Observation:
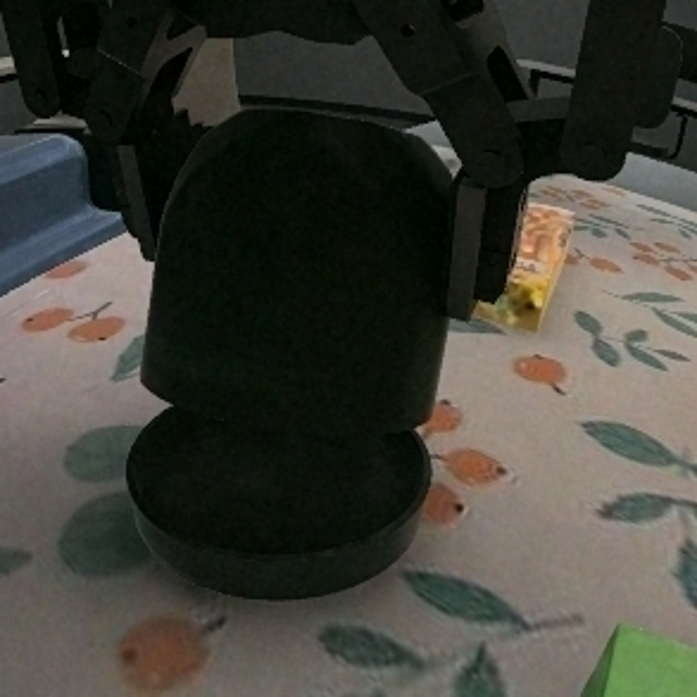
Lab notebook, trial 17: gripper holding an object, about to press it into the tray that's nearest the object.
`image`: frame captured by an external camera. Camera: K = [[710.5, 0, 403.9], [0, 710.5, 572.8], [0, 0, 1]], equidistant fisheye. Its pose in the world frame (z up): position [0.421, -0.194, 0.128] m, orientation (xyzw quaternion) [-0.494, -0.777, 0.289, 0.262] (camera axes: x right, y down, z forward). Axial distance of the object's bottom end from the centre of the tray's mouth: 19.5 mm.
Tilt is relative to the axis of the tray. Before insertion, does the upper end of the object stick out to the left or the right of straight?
right

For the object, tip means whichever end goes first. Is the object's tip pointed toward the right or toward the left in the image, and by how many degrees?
Toward the left, 6°

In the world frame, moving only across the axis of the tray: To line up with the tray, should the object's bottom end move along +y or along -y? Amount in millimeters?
+y, 0.4 mm
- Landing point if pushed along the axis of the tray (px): (286, 445)

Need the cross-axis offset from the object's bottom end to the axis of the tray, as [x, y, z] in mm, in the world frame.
[4.5, 0.4, 0.0]
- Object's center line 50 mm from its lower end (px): (319, 194)

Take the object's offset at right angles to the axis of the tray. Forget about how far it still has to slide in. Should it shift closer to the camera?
Yes

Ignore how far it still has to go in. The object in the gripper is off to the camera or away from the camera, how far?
Away from the camera, 4.1 mm.
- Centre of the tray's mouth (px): (279, 454)
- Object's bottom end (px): (287, 384)

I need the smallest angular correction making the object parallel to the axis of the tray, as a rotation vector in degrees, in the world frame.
[-2, 16, 0]
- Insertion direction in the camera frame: [-0.12, 0.71, 0.70]

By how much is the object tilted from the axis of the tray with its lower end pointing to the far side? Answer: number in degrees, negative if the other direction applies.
-15

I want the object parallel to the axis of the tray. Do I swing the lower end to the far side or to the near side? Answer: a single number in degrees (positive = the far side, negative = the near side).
15
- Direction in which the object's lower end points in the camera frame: [-0.19, 0.86, 0.47]

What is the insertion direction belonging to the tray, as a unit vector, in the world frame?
[0.00, 0.00, -1.00]
